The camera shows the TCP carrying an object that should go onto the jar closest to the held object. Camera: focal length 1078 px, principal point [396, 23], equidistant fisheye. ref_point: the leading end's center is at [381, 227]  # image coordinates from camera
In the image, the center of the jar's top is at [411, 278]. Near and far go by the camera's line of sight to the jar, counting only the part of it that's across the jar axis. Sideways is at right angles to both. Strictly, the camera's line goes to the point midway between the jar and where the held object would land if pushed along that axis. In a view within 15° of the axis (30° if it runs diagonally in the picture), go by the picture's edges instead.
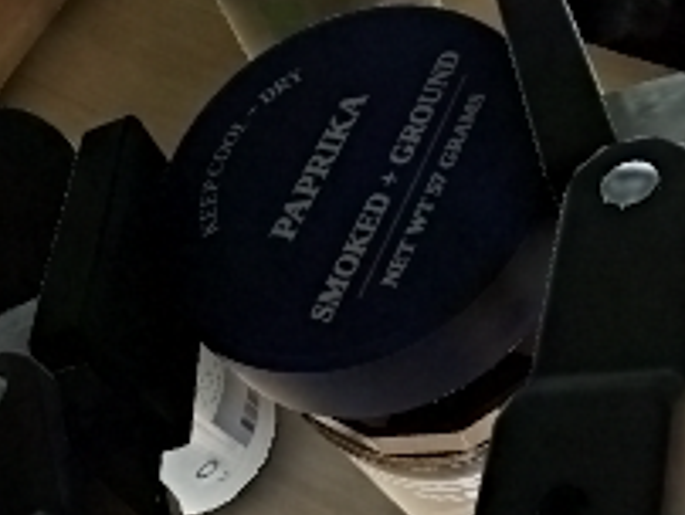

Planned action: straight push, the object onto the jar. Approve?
No. Swing the object's upper end 7° to the right and 11° nearer to the camera, pivoting on its leading end. Shift the object 1.9 mm nearer to the camera. Then slide it straight on.
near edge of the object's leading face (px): [455, 392]
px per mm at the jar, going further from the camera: 6.9
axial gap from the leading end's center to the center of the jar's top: 13.5 mm
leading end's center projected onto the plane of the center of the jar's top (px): [401, 269]
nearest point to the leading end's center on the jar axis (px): [392, 237]
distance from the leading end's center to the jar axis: 2.0 mm
